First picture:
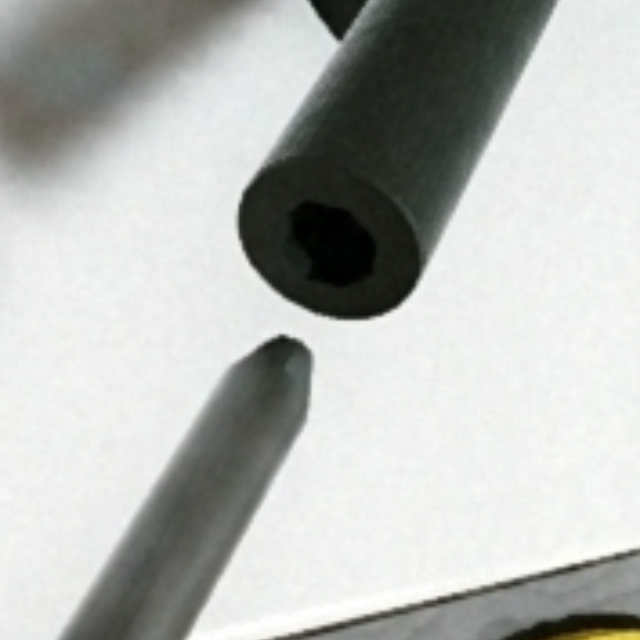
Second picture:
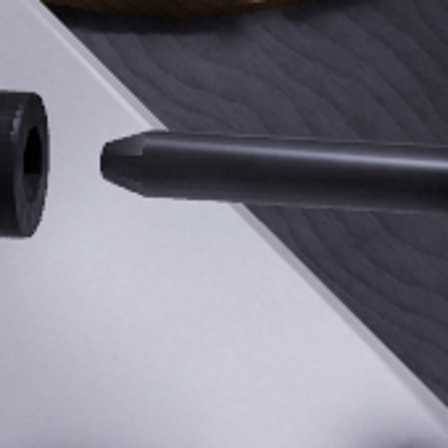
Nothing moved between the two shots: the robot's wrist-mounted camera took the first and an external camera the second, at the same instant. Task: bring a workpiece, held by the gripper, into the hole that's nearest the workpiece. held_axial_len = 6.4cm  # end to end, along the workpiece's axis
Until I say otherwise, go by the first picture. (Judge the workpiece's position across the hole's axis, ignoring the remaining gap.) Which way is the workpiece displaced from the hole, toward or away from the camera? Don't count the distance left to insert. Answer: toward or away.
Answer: away
